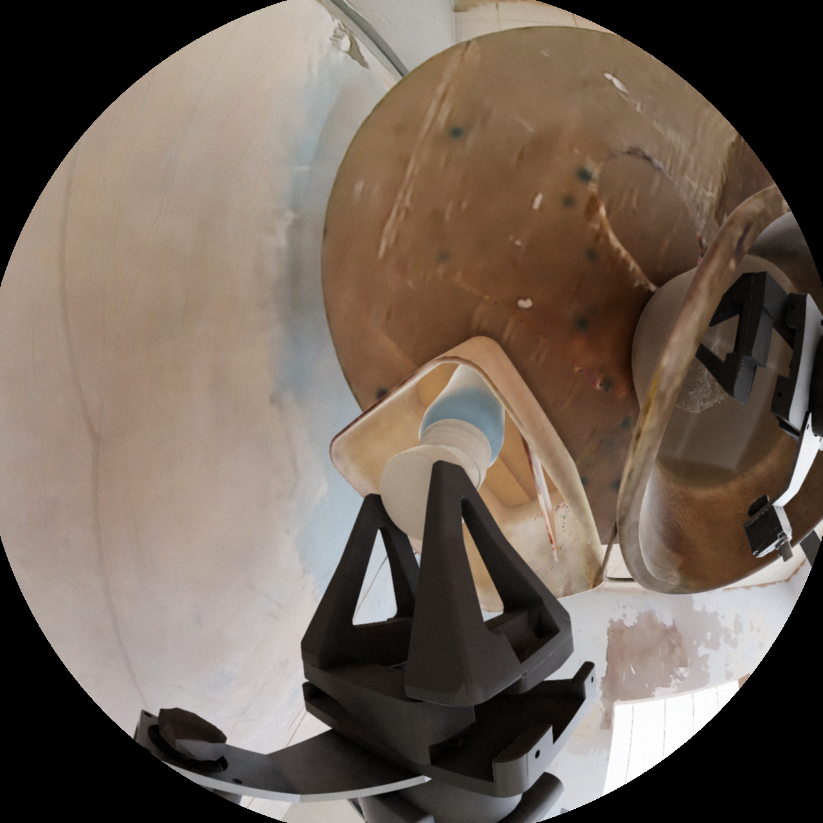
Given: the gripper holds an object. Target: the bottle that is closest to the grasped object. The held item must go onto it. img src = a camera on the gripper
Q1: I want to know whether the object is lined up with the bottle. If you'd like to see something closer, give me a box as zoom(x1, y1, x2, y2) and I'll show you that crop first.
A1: zoom(380, 400, 540, 560)
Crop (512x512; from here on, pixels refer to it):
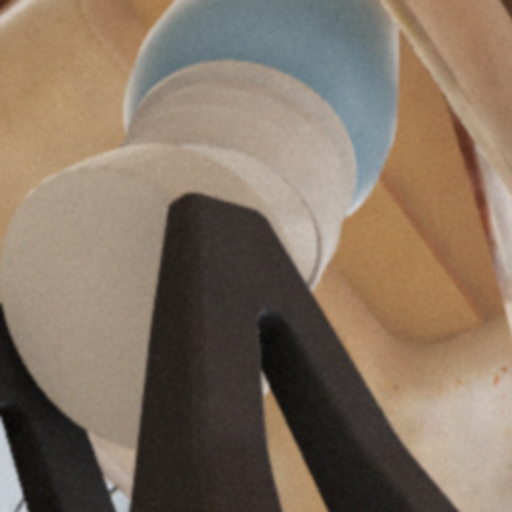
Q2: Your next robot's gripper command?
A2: Tilt the object's tail end 20° right and 10° to the far side, pivoting on its leading end. Move the object 3 mm right and 2 mm to the near side. Then slide it straight on.
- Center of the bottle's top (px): (209, 240)
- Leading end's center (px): (170, 282)
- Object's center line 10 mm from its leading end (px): (131, 308)
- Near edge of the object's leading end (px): (228, 166)
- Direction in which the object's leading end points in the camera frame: [0.58, -0.13, 0.80]
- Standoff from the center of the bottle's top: 9 mm
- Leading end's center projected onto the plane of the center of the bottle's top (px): (187, 244)
